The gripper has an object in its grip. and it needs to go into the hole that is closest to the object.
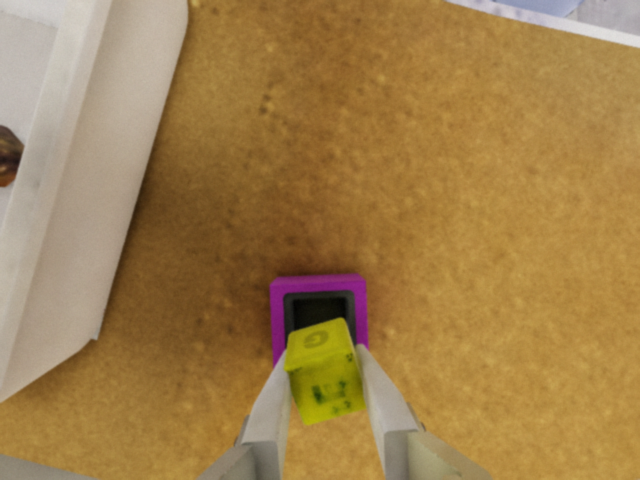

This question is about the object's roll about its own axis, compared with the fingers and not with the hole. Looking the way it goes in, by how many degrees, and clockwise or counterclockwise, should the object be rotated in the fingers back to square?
It should be rotated 14° clockwise back to square.

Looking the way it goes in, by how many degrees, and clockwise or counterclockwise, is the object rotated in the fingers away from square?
It's rotated 14° counterclockwise away from square.

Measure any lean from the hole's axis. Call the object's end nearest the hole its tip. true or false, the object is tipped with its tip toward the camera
true

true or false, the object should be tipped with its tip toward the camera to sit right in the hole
false

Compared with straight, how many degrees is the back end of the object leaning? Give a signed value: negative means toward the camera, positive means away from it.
+11°

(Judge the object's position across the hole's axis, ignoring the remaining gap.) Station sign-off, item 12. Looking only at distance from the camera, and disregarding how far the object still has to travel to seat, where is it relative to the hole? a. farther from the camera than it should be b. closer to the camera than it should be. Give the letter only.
a

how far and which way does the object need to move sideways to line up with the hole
2.0 mm left

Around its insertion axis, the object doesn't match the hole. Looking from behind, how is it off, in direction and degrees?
Counter-clockwise by 15°
